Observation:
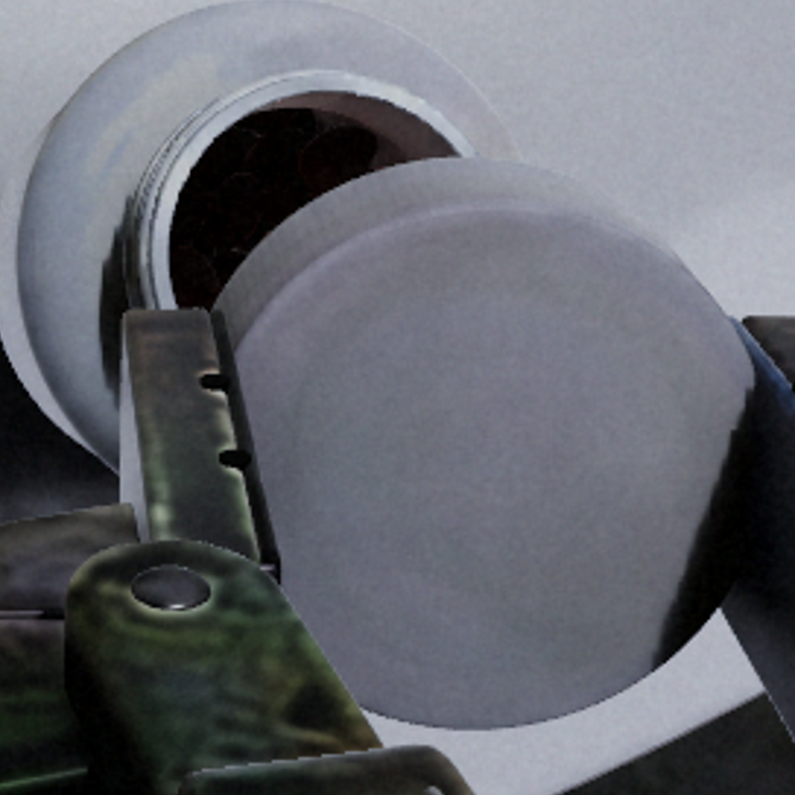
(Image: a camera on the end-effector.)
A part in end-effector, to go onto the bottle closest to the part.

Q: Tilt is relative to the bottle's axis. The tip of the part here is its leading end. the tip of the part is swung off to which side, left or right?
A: right
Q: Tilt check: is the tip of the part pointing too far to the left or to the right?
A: right
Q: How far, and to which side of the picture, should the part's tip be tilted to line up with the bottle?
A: 2° to the left
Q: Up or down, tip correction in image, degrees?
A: Down 20°
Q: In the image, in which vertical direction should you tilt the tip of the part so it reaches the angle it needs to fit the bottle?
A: Down
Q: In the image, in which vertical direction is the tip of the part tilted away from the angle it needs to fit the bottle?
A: Up
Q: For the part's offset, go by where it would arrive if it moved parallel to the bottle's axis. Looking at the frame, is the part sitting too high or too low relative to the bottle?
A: Too low
